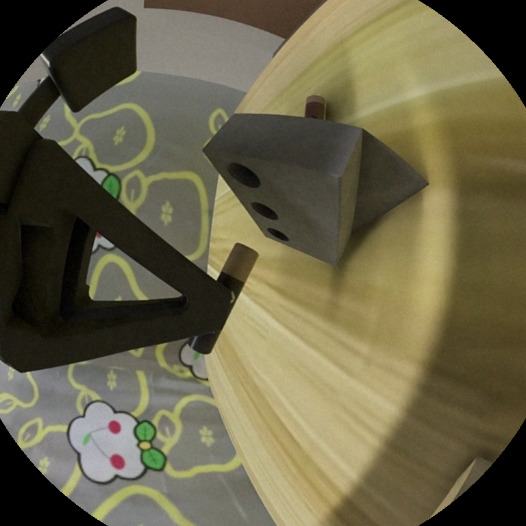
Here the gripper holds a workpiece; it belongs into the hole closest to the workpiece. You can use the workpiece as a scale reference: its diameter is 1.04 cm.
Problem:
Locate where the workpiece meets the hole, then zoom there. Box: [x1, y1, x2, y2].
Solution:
[190, 180, 320, 310]
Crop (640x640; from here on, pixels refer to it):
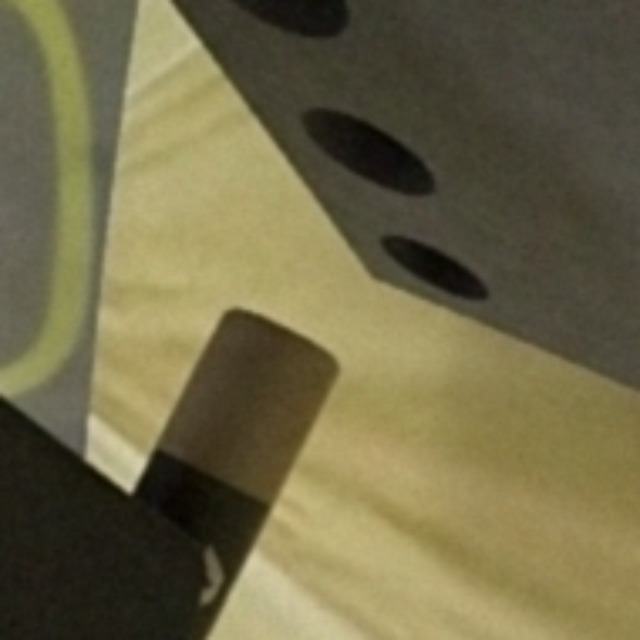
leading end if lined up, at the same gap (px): (270, 320)
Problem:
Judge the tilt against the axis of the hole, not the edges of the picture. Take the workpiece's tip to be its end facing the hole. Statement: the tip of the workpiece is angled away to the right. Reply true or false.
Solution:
false
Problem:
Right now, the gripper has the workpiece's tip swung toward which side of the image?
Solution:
Left
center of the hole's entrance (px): (367, 153)
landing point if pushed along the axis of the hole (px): (379, 173)
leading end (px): (285, 336)
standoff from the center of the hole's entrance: 15.3 mm
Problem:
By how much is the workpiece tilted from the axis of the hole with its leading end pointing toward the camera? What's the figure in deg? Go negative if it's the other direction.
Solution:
0
